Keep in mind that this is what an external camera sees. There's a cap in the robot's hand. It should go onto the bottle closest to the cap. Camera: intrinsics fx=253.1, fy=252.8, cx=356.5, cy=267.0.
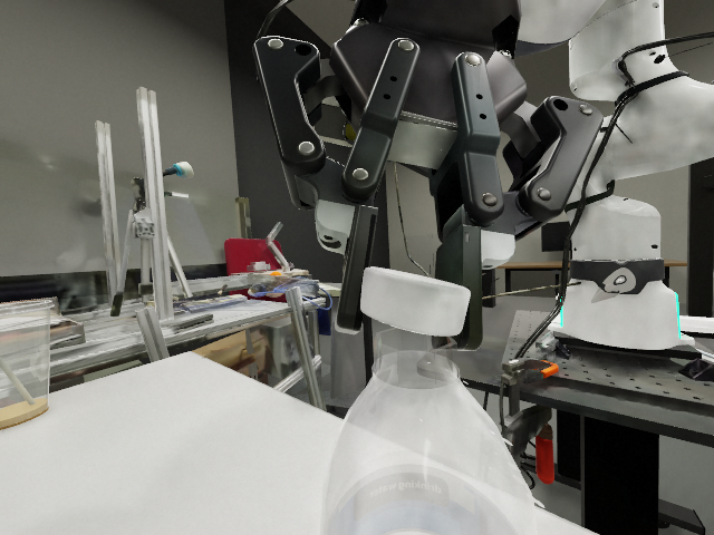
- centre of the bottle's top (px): (412, 337)
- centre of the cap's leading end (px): (406, 317)
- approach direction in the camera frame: [0.06, 1.00, 0.05]
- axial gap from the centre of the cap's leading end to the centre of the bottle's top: 6.5 mm
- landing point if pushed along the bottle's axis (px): (407, 339)

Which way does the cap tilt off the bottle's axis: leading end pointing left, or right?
left

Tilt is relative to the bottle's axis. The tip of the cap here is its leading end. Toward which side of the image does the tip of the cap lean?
Left

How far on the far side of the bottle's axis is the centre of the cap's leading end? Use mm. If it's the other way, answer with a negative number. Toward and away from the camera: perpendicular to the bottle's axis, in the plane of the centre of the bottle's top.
-2.1
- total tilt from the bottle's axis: 15°
